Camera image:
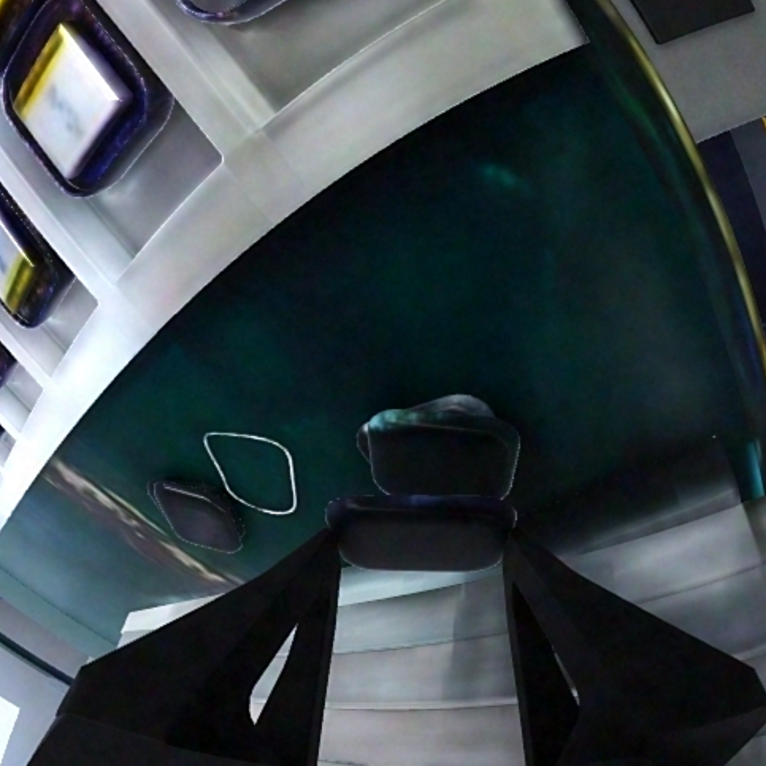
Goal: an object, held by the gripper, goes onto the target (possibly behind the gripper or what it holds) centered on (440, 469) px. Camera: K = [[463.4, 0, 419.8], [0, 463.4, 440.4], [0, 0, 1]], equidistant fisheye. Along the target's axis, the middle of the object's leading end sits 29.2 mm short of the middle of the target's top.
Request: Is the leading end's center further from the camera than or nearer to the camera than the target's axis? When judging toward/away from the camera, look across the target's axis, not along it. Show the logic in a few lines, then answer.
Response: Leading end at [421, 534], target at [440, 469]
Gap along the axis ≈ 29.2 mm
Pushed straight on, it lands at [433, 453]
Its miss has a component of 13.9 px nearer to the camera
Scale that way ≈ 2.27 px/mm
Offset = 13.9 / 2.27 = 6.1 mm
Answer: Nearer
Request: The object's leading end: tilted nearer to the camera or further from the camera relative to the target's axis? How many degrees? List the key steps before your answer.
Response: Leading end at [421, 534]
10 mm back along its center line: [420, 570]
If it were straight, that would be at [415, 567]
The difference has a component of 2.6 px further from the camera
At about 2.02 px/mm, that's 2.6 / 2.02 = 1.3 mm
Its tail end leans asin(1.3 / 10) = 7° that way, so its leading end points nearer to the camera
Answer: Nearer, 7°
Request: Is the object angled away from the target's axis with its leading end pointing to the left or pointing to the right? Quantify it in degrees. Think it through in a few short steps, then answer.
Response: Leading end at [421, 534]
10 mm back along its center line: [420, 570]
If it were straight, that would be at [415, 567]
The difference has a component of 4.7 px to the right
At about 4.1 px/mm, that's 4.7 / 4.1 = 1.1 mm
Its tail end leans asin(1.1 / 10) = 6° that way, so its leading end points to the left
Answer: Left, 6°
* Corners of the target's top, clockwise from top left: [367, 420], [518, 433], [503, 509], [376, 498]
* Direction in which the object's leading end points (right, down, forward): [0.03, -0.78, 0.62]
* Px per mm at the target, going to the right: 3.3
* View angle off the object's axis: 63°
